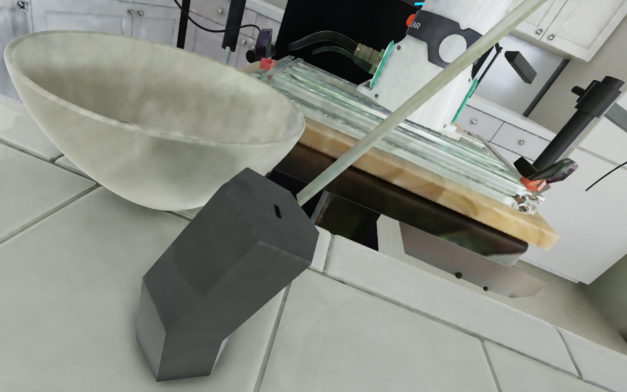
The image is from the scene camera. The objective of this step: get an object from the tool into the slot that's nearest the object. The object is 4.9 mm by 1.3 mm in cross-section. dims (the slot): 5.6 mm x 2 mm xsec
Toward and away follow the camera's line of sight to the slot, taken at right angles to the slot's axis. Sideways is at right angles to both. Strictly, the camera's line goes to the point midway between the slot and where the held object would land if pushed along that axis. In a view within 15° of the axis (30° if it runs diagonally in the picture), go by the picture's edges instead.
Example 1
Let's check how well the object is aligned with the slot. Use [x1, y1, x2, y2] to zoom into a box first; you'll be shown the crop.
[240, 120, 380, 260]
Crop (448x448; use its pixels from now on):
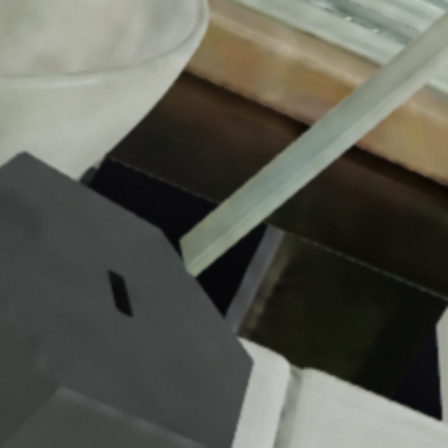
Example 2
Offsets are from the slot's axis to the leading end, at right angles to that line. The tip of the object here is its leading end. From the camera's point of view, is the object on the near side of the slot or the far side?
The far side.
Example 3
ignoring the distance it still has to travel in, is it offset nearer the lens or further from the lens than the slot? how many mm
further from the lens, 1 mm
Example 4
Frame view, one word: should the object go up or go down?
up
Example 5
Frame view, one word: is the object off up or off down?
down
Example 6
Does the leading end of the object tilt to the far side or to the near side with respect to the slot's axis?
Near side
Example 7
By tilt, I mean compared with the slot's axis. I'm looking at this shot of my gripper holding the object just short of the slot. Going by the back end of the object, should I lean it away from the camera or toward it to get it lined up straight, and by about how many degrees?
Toward the camera, 4°
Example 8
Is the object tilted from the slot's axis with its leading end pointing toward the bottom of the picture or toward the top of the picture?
Up
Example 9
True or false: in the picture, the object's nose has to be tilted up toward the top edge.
False
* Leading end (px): (187, 257)
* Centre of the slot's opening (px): (120, 292)
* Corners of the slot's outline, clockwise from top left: (106, 268), (123, 276), (133, 318), (116, 309)
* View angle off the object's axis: 72 deg
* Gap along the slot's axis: 7 mm
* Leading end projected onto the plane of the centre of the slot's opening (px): (139, 304)
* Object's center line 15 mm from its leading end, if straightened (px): (305, 140)
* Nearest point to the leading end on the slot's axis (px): (167, 244)
